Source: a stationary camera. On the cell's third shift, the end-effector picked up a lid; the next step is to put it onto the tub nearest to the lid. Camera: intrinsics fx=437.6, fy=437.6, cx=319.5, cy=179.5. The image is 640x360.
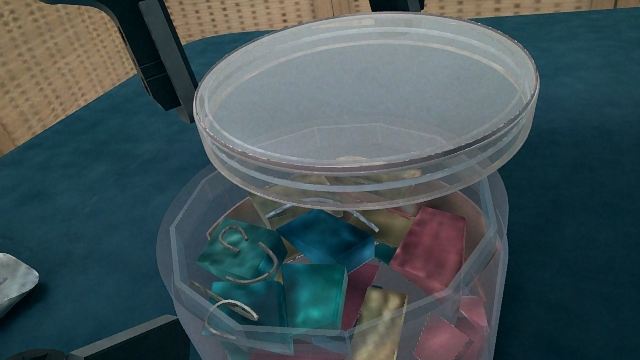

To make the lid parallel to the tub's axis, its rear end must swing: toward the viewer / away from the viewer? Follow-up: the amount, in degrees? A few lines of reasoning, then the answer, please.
If it were straight, the lid would be seen about 65° from end-on
It's seen about 61° from end-on
Its rear end leans 65 - 61 = 4° toward the viewer, so its bottom points away from the viewer
So: Away, 4 degrees
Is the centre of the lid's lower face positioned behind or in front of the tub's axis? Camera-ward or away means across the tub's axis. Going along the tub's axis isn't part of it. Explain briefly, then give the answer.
Bottom at [359, 104], tub at [325, 199]
Gap along the axis ≈ 15.0 mm
Pushed straight on, it lands at [364, 145]
Its miss has a component of 47.1 px away from the viewer
Scale that way ≈ 1.77 px/mm
Offset = 47.1 / 1.77 = 26.6 mm
So: Behind
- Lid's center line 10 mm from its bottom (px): [357, 75]
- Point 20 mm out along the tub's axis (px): [314, 138]
